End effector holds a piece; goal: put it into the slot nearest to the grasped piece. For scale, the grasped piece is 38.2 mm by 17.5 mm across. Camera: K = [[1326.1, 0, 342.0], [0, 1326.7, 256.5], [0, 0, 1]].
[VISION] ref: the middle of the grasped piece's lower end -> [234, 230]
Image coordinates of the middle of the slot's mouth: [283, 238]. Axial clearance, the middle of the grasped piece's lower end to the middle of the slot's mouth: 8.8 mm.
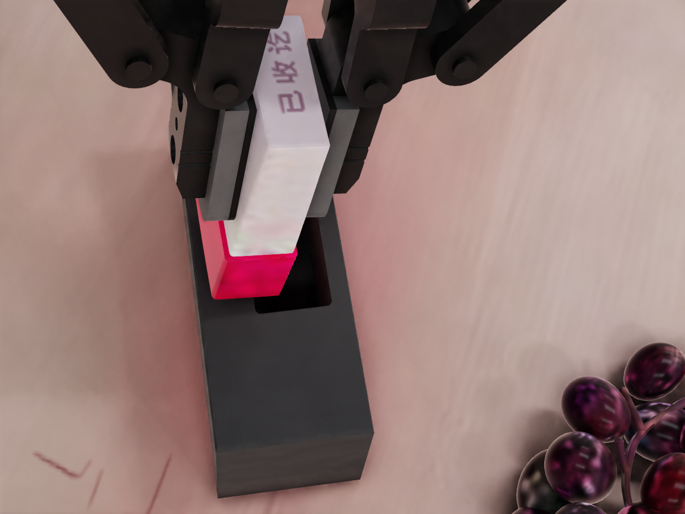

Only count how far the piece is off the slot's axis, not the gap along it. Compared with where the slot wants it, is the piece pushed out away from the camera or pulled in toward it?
Pulled in
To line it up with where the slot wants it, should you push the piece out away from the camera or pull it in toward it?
Push out
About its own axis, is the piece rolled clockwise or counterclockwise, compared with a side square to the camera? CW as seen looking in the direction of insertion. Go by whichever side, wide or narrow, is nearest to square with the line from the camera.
Counterclockwise
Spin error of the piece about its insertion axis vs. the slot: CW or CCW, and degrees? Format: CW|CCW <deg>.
CCW 2
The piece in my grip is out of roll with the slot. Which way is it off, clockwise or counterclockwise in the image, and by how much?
Counterclockwise, by 2°.
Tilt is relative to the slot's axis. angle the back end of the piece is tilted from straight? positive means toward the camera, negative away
-3°
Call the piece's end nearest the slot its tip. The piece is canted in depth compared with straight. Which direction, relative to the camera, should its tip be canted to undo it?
Away from the camera
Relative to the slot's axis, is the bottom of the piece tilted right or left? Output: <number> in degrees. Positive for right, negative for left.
-10
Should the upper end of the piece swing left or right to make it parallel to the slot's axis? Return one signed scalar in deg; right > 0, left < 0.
-10
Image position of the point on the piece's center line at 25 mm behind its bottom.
[252, 179]
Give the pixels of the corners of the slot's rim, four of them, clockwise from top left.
[236, 174], [309, 167], [332, 305], [255, 314]
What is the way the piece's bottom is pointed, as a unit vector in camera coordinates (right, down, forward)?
[-0.24, 0.46, 0.85]
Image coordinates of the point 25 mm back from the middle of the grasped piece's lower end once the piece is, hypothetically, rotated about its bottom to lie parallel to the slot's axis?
[234, 182]
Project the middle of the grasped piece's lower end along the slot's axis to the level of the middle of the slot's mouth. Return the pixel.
[234, 245]
